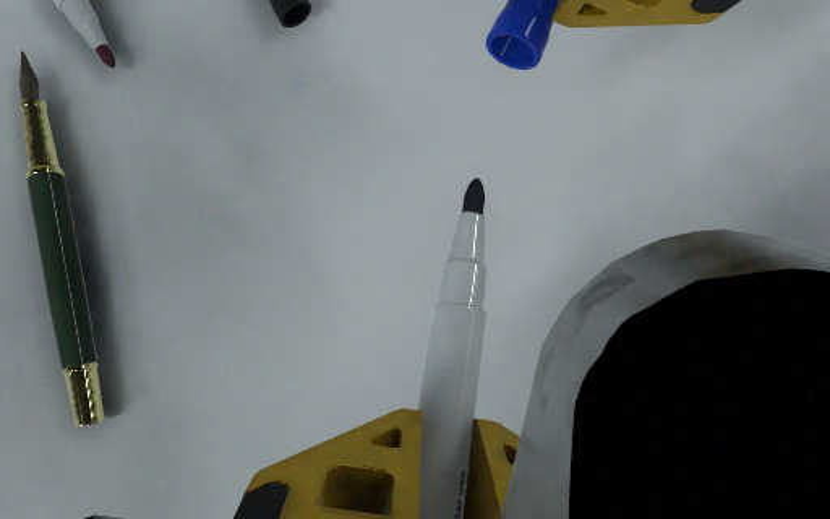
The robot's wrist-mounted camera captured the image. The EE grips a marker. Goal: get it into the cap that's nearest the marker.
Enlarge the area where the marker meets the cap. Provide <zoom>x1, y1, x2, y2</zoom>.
<zoom>280, 0, 660, 380</zoom>
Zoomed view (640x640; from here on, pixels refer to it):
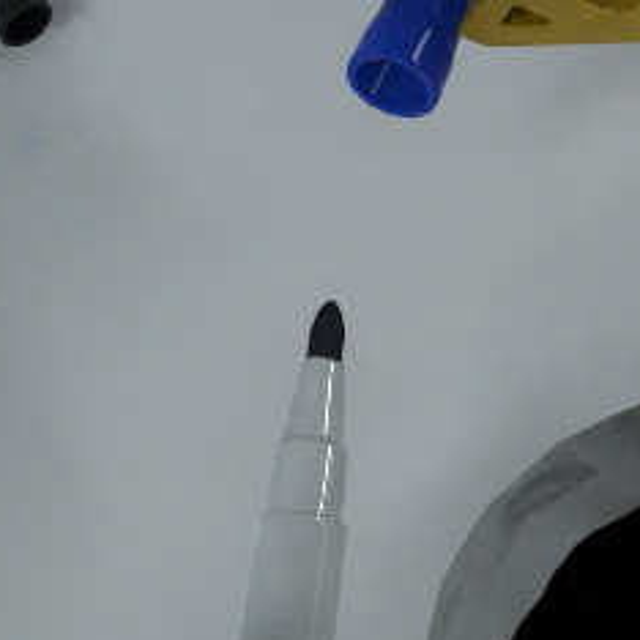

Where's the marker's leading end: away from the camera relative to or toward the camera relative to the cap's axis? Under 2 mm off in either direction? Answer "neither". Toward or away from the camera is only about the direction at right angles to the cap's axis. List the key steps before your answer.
Leading end at [331, 301], cap at [391, 87]
Gap along the axis ≈ 33.6 mm
Pushed straight in, it lands at [425, 90]
Its miss has a component of 11.0 px toward the camera
Scale that way ≈ 4.23 px/mm
Offset = 11.0 / 4.23 = 2.6 mm
So: toward

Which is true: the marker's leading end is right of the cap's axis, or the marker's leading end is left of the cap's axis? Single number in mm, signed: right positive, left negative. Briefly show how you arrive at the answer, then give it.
Leading end at [331, 301], cap at [391, 87]
Gap along the axis ≈ 33.6 mm
Pushed straight in, it lands at [425, 90]
Its miss has a component of 32.9 px right
Scale that way ≈ 7.19 px/mm
Offset = 32.9 / 7.19 = 4.6 mm
So: 4.6

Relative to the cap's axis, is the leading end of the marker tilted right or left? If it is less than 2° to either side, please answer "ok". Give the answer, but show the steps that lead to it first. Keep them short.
Leading end at [331, 301]
30 mm back along its center line: [301, 526]
If it were straight, that would be at [239, 508]
The difference has a component of 64.1 px right
At about 8.02 px/mm, that's 64.1 / 8.02 = 8.0 mm
Its tail end leans asin(8.0 / 30) = 15° that way, so its leading end points left
So: left

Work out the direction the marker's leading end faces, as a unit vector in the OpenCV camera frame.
[0.15, -0.97, 0.21]

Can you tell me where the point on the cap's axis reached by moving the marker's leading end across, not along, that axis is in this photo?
[297, 293]
